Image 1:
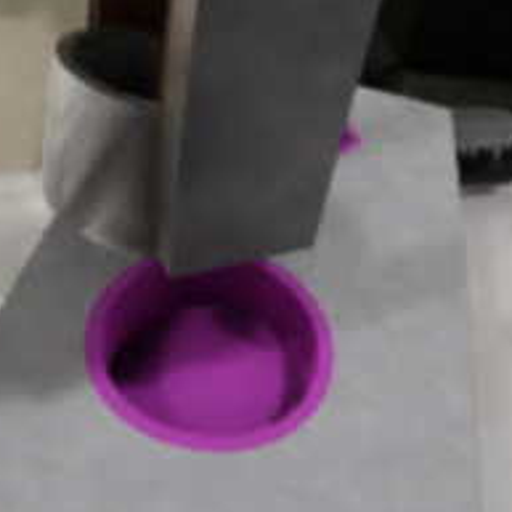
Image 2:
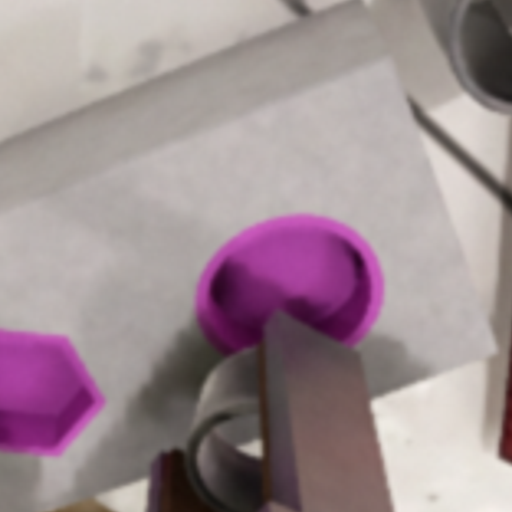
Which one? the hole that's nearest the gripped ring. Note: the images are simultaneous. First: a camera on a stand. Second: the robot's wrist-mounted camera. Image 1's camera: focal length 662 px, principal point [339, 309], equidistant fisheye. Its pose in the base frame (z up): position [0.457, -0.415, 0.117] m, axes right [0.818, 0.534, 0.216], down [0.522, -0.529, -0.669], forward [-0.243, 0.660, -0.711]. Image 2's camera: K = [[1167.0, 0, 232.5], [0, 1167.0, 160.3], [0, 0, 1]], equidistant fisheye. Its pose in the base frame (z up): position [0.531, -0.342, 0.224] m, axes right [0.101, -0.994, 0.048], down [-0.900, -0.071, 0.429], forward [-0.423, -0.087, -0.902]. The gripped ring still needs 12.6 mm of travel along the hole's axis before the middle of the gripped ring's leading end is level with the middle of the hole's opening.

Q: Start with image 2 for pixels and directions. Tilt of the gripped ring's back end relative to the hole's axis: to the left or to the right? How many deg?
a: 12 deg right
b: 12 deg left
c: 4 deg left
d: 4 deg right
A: b
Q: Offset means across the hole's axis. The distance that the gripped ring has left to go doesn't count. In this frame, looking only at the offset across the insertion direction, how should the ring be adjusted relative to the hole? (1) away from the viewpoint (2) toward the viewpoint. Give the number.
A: 2
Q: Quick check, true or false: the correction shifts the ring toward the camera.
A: True
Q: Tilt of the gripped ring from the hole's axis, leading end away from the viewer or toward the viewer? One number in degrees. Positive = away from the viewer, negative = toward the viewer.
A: 5
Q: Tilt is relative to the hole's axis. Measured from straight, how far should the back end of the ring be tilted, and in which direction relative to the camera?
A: 5°, away from the camera
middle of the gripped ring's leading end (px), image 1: [140, 197]
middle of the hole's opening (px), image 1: [213, 335]
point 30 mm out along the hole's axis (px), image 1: [241, 131]
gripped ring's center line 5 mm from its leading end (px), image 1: [149, 162]
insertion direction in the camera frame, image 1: [-0.22, 0.67, 0.71]
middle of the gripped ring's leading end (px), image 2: [275, 407]
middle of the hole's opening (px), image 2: [288, 295]
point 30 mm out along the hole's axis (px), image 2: [306, 400]
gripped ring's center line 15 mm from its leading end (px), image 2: [262, 458]
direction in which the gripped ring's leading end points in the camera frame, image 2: [0.16, -0.37, 0.91]
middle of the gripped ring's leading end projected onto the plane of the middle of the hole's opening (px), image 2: [269, 364]
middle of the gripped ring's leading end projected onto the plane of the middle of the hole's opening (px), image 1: [139, 270]
